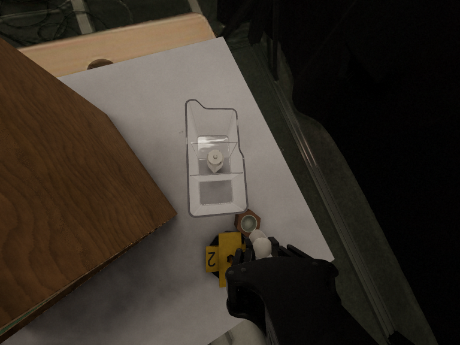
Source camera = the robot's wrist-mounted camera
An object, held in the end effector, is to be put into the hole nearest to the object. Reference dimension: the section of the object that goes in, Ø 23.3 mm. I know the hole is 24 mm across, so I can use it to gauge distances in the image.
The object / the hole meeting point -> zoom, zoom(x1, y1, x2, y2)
zoom(200, 170, 300, 270)
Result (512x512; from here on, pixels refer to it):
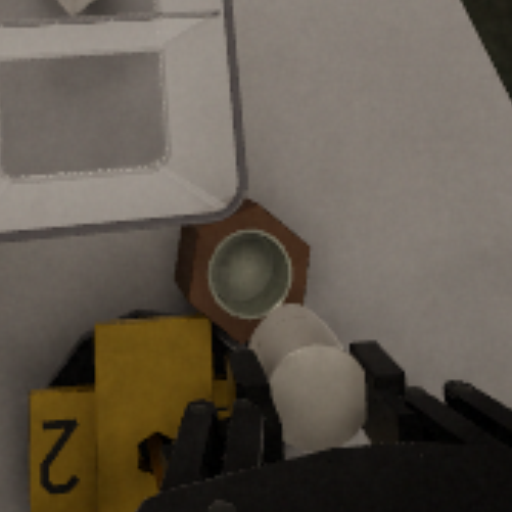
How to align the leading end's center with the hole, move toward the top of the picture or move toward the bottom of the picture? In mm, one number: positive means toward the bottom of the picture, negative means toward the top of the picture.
-16
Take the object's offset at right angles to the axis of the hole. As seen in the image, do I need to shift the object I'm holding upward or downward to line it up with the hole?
upward
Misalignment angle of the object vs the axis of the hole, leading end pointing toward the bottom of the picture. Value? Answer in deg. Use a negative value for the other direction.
-8
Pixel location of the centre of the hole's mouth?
(250, 273)
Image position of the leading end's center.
(291, 346)
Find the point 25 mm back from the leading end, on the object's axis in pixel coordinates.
(317, 396)
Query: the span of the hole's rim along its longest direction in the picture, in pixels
83 px
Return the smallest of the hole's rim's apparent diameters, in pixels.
77 px
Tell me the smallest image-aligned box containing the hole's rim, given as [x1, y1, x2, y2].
[211, 232, 288, 315]
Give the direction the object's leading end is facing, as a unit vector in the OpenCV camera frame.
[-0.05, 0.00, 1.00]
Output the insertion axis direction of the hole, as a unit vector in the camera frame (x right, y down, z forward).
[-0.12, 0.14, 0.98]
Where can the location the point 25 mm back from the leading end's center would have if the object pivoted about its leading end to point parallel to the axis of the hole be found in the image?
(324, 381)
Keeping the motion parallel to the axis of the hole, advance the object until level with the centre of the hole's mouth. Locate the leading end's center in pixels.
(273, 326)
